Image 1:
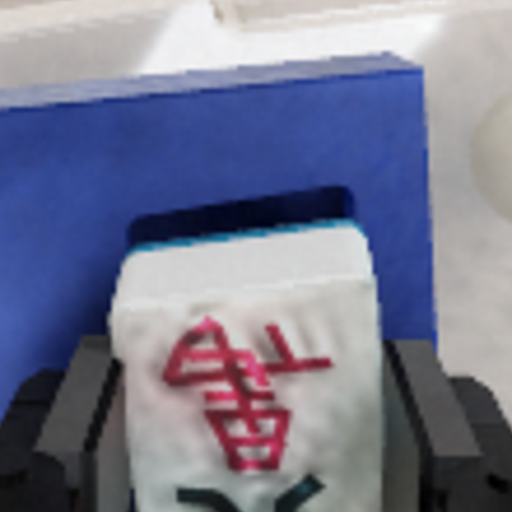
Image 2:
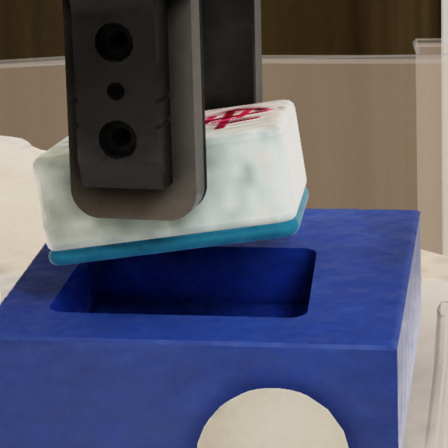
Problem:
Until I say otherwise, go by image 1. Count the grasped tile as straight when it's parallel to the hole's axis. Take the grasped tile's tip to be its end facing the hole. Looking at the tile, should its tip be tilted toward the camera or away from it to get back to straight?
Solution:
away

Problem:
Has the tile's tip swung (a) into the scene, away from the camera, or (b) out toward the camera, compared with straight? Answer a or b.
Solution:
b

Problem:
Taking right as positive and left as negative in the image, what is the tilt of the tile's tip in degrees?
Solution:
8°

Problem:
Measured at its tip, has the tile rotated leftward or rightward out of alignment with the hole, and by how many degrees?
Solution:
Rightward, 8°
